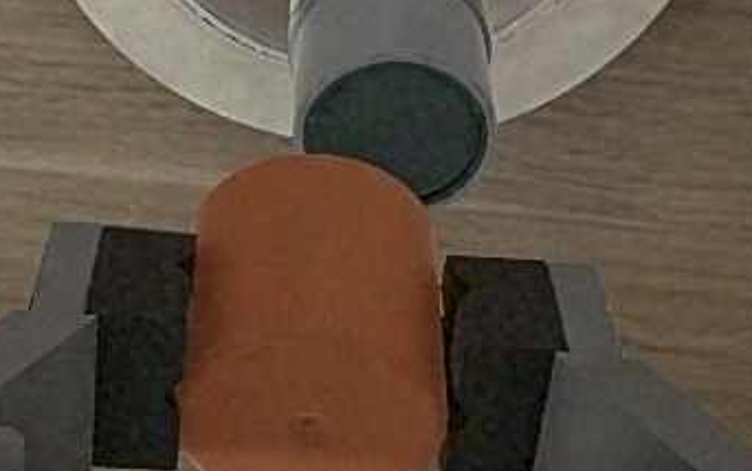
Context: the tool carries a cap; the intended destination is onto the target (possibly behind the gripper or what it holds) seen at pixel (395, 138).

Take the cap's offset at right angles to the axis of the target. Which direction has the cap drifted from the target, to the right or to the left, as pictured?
It has drifted to the left.

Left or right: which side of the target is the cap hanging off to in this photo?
left

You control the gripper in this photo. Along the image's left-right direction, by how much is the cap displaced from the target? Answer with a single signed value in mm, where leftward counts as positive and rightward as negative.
+9.6 mm

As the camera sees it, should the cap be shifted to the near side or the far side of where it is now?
the far side

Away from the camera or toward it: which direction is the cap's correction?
Away from the camera.

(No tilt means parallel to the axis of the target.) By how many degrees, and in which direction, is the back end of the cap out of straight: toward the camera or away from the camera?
5°, away from the camera
